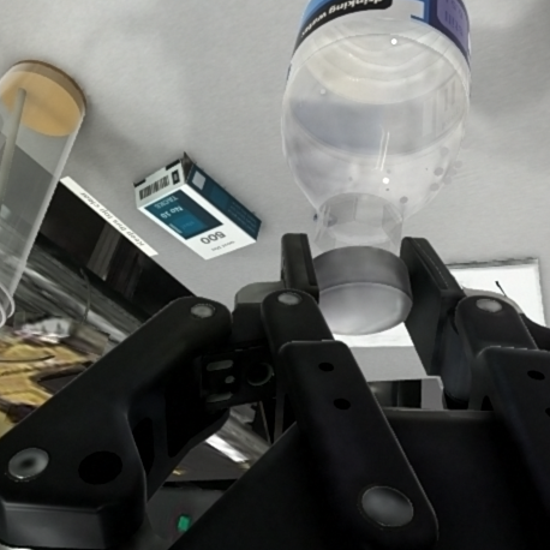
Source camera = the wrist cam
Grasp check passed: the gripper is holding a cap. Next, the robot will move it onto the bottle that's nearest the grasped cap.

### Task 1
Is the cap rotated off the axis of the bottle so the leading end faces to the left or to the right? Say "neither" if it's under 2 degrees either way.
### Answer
Left
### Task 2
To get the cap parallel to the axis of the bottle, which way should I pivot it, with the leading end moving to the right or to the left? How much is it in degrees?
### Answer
Right, 11 degrees
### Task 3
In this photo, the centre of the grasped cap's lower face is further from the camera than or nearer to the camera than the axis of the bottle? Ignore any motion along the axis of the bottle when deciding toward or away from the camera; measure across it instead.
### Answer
Further
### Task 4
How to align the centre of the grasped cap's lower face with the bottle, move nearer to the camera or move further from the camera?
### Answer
Nearer
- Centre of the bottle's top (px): x=356, y=244
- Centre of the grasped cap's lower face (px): x=353, y=274
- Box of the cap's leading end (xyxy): [300, 244, 407, 301]
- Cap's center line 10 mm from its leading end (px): x=356, y=305
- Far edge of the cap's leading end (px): x=349, y=301
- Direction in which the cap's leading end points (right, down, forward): [0.05, -0.78, 0.62]
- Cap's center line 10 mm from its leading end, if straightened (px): x=349, y=305
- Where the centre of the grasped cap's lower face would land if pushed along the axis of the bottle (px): x=356, y=250
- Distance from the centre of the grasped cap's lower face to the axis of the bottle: 3.2 mm
